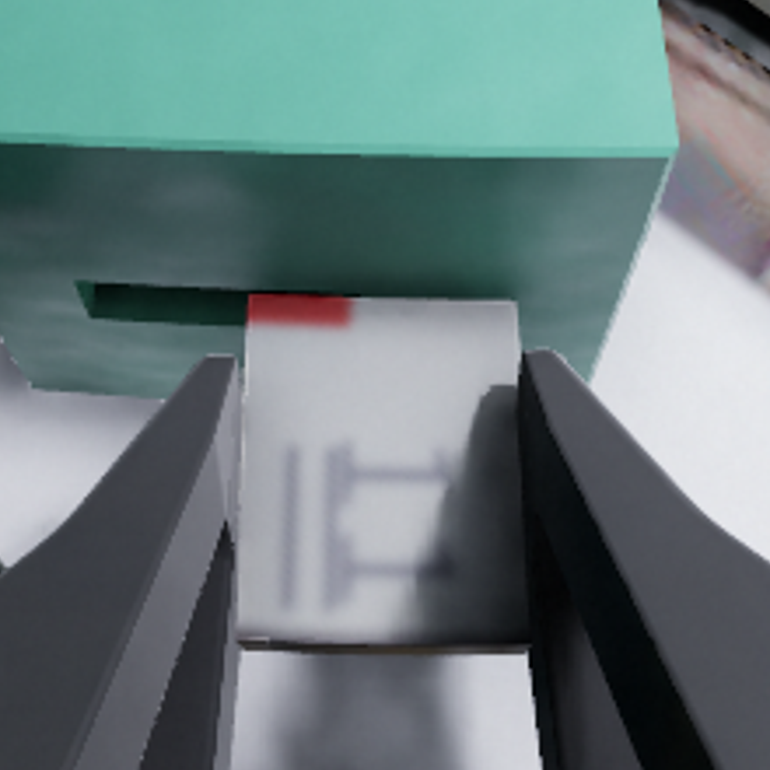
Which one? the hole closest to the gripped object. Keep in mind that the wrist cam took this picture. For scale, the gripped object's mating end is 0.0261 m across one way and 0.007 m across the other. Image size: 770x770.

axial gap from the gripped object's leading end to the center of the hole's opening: 0.5 mm

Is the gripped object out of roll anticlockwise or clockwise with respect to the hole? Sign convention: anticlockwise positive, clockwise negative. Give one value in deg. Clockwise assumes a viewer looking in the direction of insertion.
-1

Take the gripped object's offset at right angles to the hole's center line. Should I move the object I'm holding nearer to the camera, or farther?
I should move it farther.

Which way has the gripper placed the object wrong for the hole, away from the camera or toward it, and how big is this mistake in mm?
Toward the camera, 2.8 mm.
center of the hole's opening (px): (219, 307)
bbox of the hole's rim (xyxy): [72, 280, 361, 330]
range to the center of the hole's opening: 12.4 cm
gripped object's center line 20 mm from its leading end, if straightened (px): (376, 508)
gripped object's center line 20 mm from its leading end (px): (376, 511)
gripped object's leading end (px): (381, 310)

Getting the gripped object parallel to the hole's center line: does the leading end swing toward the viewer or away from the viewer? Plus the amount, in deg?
3° away

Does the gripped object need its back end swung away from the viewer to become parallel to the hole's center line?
no
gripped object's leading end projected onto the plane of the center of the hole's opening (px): (381, 306)
